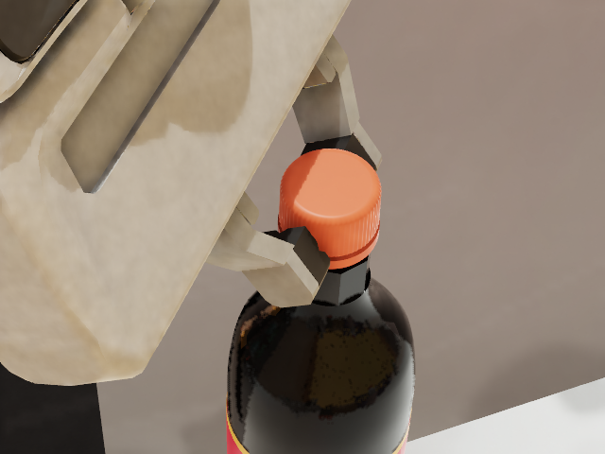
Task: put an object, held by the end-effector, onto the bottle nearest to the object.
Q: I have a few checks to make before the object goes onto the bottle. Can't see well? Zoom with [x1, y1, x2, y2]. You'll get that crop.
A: [250, 110, 430, 290]
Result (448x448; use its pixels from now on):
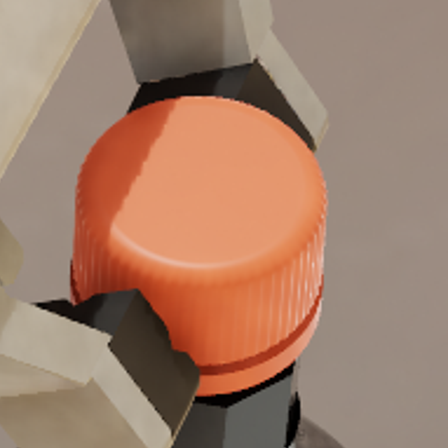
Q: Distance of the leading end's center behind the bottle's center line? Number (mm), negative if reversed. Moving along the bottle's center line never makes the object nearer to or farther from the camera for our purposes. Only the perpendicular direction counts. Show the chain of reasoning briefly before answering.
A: Leading end at (195, 297), bottle at (203, 328)
Gap along the axis ≈ 2.2 mm
Pushed straight on, it lands at (194, 309)
Its miss has a component of 18.9 px away from the viewer
Scale that way ≈ 6.23 px/mm
Offset = 18.9 / 6.23 = 3.0 mm
Answer: 3.0
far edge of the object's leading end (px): (202, 200)
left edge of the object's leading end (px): (70, 288)
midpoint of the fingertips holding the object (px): (207, 314)
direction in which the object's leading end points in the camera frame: [-0.02, 0.62, 0.78]
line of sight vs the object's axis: 38 deg
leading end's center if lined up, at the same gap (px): (204, 316)
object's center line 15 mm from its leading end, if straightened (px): (201, 213)
